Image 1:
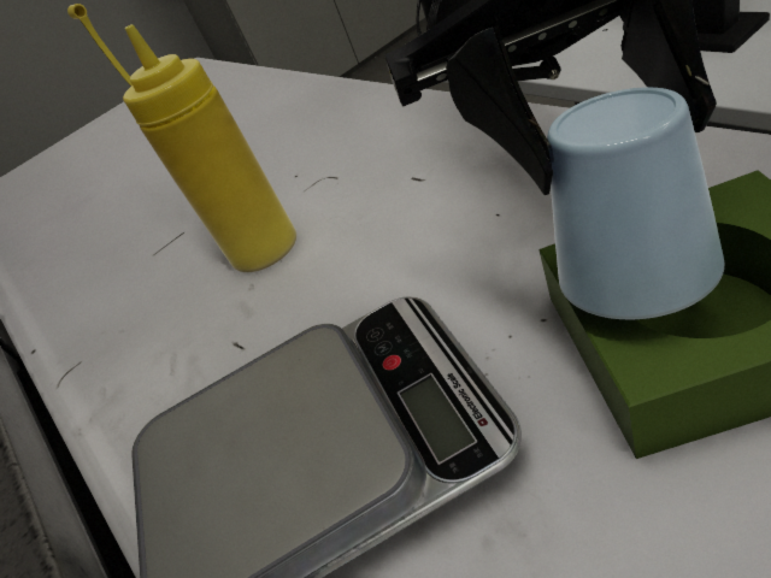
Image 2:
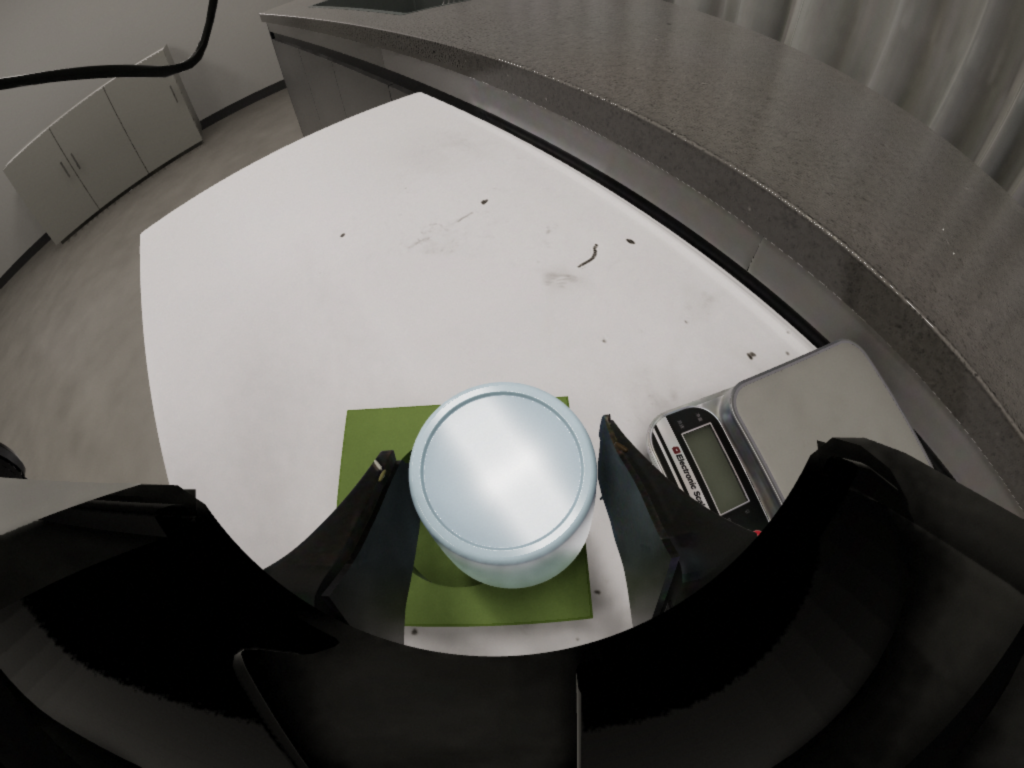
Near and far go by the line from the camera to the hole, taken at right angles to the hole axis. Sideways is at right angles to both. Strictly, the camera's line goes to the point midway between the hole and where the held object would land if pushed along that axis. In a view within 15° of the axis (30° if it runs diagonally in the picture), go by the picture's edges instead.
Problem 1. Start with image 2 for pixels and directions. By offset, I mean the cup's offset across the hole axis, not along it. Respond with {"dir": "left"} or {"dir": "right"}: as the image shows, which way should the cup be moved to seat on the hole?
{"dir": "left"}
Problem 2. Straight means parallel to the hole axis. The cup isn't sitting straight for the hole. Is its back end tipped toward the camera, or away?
Toward
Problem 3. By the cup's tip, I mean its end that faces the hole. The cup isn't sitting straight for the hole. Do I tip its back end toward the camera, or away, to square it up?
Away
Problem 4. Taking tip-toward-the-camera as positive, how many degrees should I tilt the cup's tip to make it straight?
7 degrees
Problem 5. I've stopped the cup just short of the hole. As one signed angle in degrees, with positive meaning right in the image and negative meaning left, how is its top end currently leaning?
-2°
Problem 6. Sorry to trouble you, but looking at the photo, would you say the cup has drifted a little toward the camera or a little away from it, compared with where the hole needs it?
toward
